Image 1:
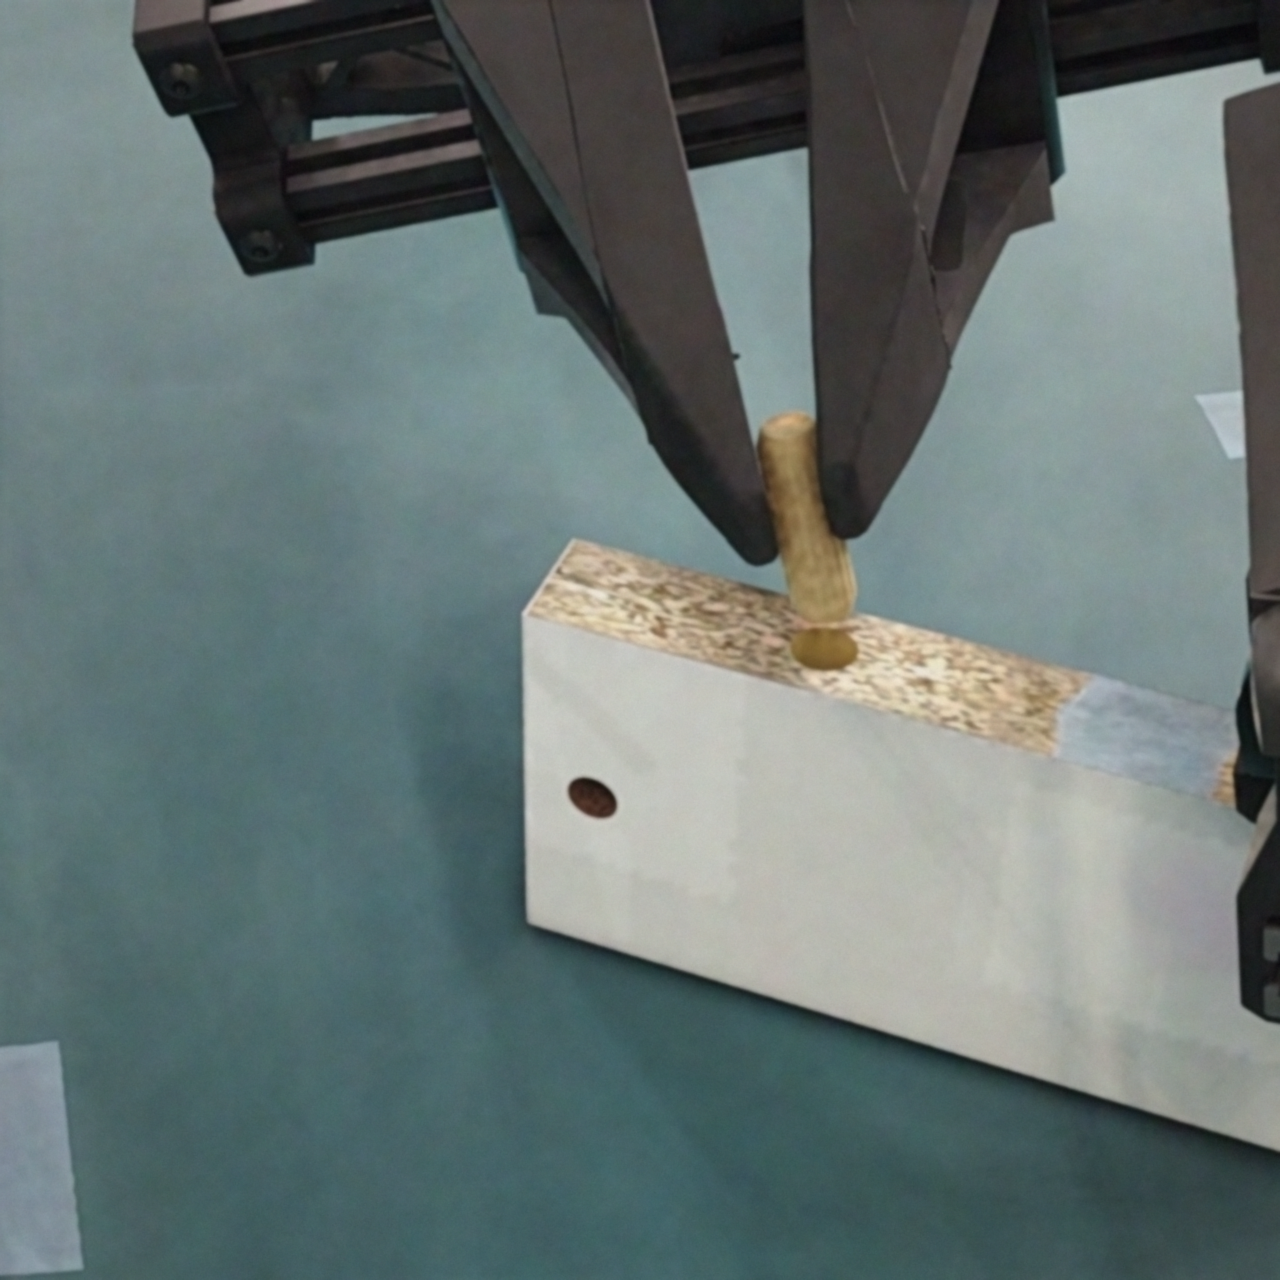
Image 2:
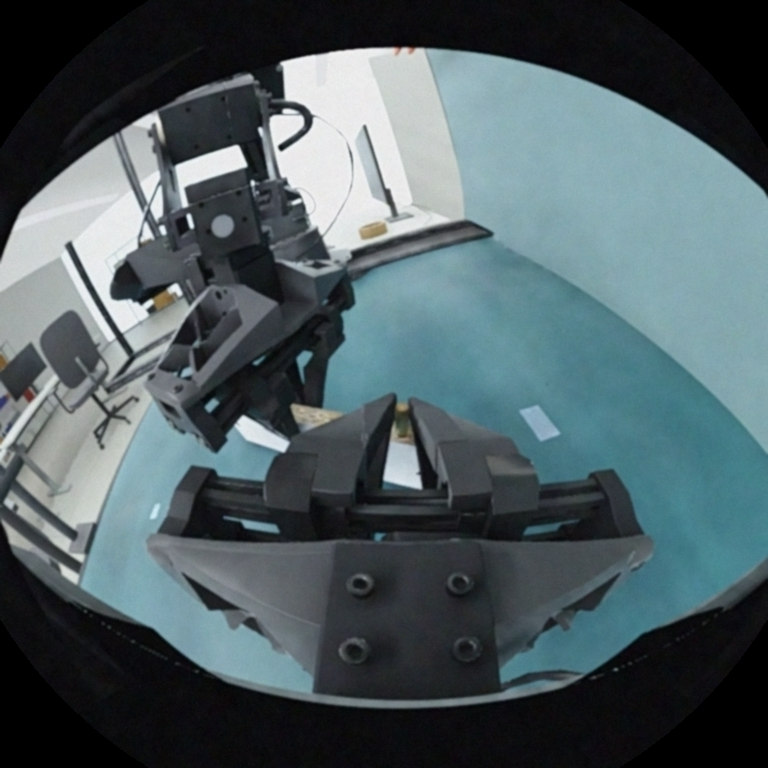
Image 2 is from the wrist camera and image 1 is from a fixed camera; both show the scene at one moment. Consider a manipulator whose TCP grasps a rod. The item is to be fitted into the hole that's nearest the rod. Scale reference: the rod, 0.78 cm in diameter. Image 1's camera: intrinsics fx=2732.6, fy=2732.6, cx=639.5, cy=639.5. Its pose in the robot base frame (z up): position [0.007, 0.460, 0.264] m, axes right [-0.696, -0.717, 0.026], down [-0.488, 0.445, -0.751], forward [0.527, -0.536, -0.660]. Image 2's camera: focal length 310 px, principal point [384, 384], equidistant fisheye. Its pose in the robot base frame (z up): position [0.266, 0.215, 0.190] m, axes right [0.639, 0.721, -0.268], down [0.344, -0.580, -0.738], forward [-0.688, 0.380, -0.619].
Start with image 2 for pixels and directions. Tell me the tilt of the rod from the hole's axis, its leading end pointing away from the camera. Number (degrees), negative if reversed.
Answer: 14
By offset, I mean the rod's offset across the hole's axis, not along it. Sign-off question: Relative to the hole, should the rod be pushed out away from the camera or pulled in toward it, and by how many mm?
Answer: Out away from the camera, 1.7 mm
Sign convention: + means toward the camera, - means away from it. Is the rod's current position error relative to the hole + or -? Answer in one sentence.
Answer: The error is +.
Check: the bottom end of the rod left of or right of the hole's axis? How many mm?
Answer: Left, 0.6 mm
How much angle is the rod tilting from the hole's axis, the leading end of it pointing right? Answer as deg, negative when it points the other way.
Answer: -11
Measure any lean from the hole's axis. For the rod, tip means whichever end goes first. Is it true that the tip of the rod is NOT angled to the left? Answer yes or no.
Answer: no
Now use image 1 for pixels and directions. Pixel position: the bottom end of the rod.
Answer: [827, 611]
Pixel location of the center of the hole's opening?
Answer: [824, 649]
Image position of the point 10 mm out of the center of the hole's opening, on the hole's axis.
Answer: [830, 583]
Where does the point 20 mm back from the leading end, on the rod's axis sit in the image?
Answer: [794, 461]
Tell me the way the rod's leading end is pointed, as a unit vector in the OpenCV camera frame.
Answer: [0.22, 0.84, 0.50]
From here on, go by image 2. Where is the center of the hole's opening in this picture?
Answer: [403, 433]
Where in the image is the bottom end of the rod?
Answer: [401, 430]
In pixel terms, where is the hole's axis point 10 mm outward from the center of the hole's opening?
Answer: [399, 422]
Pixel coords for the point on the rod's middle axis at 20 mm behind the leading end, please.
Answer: [402, 411]
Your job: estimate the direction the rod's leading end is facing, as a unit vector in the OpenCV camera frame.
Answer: [0.03, 0.63, 0.78]
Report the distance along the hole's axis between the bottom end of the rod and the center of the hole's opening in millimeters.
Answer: 4.2 mm
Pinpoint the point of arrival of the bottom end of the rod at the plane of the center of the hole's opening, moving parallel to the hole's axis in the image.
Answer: [403, 435]
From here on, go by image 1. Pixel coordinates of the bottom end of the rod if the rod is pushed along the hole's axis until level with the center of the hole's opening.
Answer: [824, 639]
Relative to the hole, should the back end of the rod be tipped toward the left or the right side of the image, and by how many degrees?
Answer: Toward the right side, 15 degrees
